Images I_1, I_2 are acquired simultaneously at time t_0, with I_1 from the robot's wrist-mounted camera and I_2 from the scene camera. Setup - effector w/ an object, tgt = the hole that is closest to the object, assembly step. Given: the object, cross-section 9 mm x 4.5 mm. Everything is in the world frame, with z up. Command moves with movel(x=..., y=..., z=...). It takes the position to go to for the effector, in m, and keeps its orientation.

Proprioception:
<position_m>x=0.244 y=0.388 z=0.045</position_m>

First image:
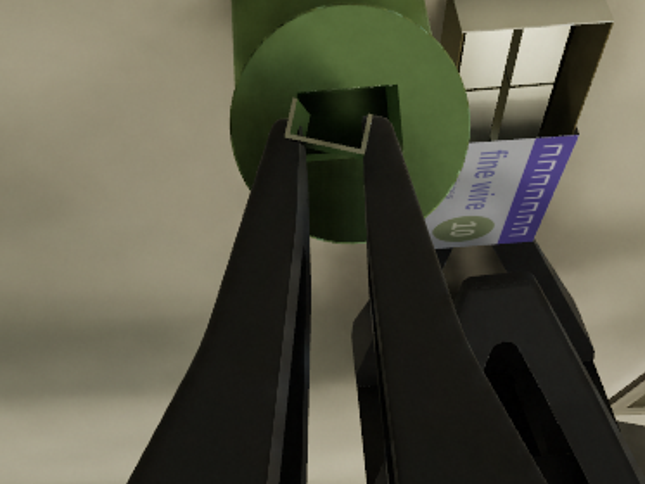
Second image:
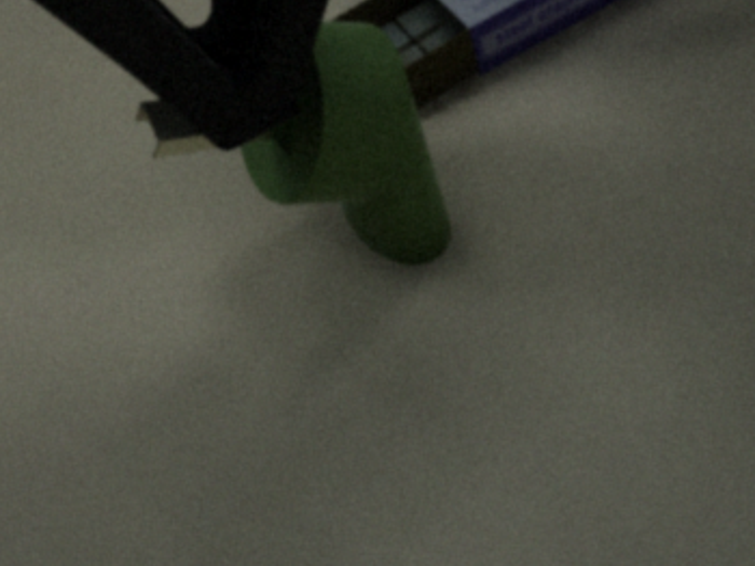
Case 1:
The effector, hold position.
movel(x=0.244, y=0.388, z=0.045)
